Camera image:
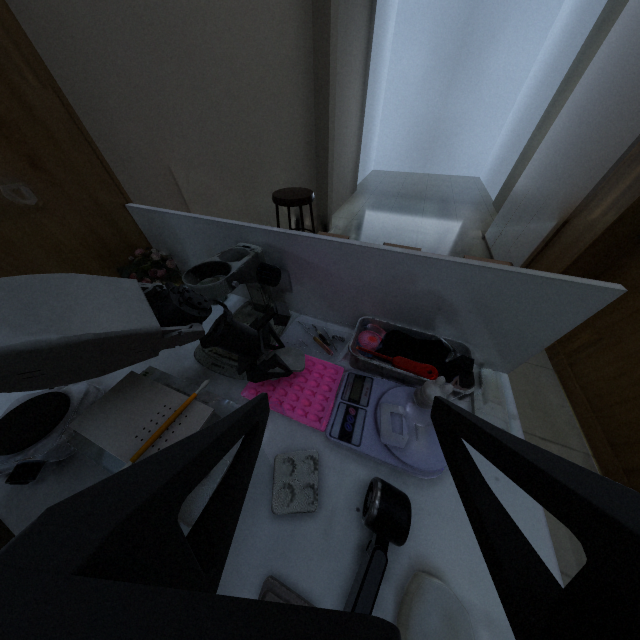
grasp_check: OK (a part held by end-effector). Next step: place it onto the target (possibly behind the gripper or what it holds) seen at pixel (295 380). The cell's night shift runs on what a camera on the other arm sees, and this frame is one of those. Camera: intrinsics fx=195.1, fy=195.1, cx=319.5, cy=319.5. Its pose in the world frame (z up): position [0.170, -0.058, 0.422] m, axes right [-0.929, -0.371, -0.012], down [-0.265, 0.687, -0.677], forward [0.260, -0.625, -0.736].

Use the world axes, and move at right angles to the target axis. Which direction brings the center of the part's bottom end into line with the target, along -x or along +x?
-x
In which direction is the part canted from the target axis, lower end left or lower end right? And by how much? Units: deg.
right, 1 degree
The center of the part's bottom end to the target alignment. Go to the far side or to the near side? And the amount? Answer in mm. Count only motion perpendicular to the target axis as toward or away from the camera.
Unclear from this view: probably between 39.0 mm to the near side and 28.0 mm to the near side. A closer look or another angle would help.
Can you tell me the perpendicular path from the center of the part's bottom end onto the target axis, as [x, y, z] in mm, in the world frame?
[-32.1, 17.9, 0.0]
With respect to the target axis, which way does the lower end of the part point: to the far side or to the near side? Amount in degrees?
near side, 9 degrees
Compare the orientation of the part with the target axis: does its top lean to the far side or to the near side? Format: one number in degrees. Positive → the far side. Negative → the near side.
9
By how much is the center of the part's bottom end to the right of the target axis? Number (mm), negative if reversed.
-12.6
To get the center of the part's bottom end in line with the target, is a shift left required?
no
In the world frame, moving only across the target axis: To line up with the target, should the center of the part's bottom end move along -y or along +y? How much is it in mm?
Can't tell exactly from this view: probably between 12.0 mm +y and 22.0 mm +y. I'd look again from closer, or from another side.
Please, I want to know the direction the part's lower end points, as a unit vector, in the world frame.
[-0.11, 0.10, -0.99]
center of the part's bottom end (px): (284,363)
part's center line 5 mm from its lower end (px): (284,362)
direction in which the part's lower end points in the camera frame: [0.07, 0.77, 0.63]
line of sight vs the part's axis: 40 degrees
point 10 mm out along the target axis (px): (294,378)
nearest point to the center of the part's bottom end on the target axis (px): (294,375)
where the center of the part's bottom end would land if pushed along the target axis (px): (286,369)
